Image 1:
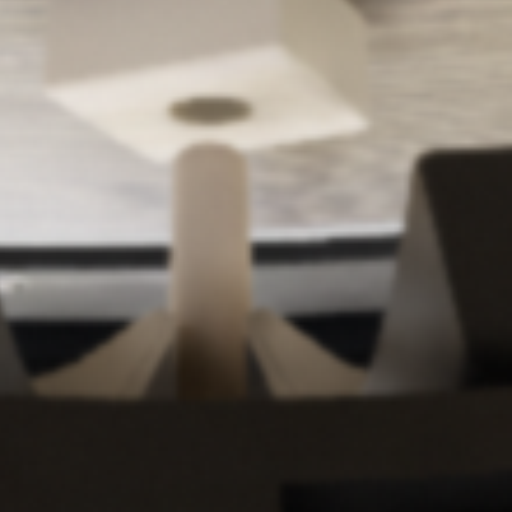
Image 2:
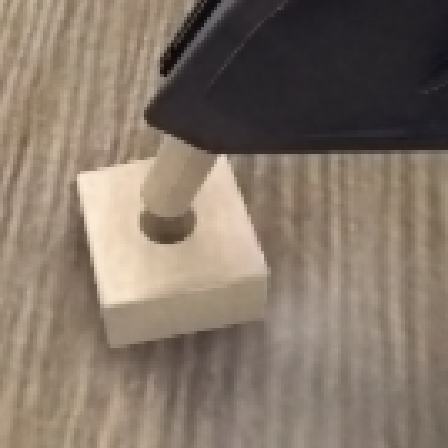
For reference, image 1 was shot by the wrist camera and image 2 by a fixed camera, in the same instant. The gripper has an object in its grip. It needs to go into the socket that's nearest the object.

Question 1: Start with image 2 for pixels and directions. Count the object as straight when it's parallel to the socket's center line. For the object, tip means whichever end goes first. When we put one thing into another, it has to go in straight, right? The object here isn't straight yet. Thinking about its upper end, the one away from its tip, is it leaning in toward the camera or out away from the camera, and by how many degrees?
In toward the camera, 5 degrees.
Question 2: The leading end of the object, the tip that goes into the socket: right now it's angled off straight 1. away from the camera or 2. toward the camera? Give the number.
1
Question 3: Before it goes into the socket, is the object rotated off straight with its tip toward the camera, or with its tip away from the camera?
It's rotated with its tip away from the camera.
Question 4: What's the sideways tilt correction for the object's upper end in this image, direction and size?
Left, 19°
